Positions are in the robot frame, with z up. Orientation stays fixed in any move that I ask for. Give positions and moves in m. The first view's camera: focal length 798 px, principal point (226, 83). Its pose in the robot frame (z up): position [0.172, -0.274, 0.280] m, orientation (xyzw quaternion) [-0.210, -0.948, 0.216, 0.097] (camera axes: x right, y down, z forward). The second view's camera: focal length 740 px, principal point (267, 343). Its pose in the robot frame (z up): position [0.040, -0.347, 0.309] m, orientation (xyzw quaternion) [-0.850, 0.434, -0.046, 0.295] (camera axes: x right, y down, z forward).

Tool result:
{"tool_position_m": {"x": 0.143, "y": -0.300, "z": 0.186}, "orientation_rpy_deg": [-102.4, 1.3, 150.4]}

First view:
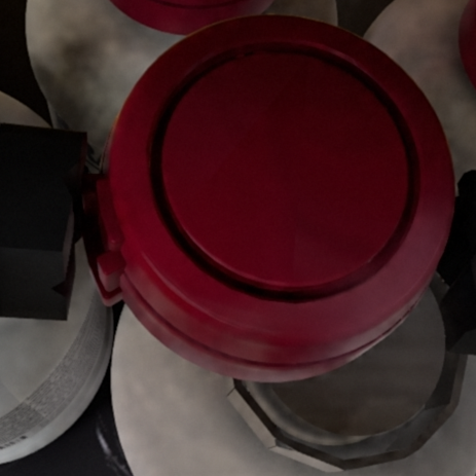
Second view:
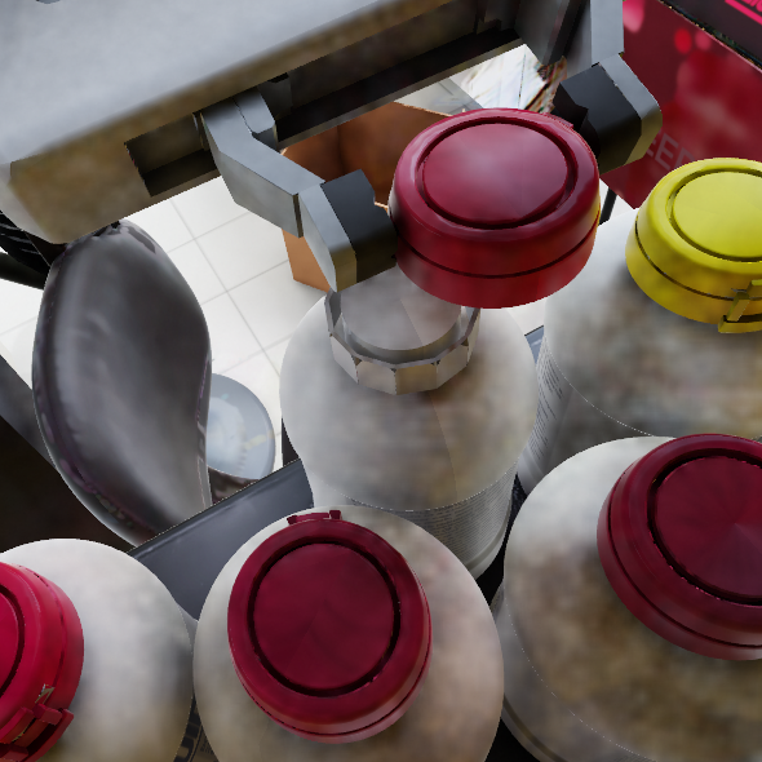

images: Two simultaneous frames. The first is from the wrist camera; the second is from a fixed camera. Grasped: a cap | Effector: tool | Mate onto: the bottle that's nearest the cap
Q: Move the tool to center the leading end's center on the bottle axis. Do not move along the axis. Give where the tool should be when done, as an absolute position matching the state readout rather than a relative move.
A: {"x": 0.131, "y": -0.282, "z": 0.186}
